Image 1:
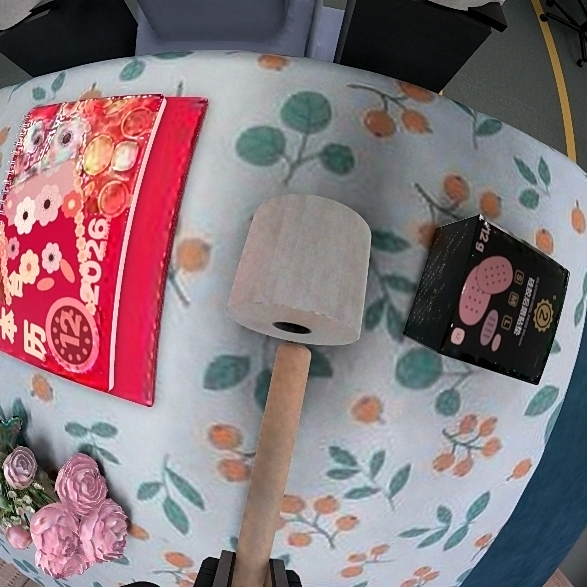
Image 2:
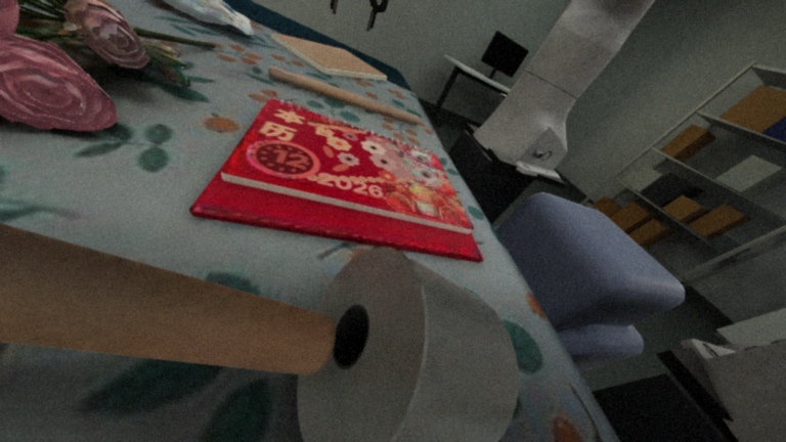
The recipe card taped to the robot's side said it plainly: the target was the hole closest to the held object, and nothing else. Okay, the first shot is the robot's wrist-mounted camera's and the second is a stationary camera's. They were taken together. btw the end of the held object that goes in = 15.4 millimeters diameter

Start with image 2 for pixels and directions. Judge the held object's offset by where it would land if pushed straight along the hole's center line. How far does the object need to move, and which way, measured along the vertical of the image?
4.0 mm toward the top

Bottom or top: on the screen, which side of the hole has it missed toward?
bottom
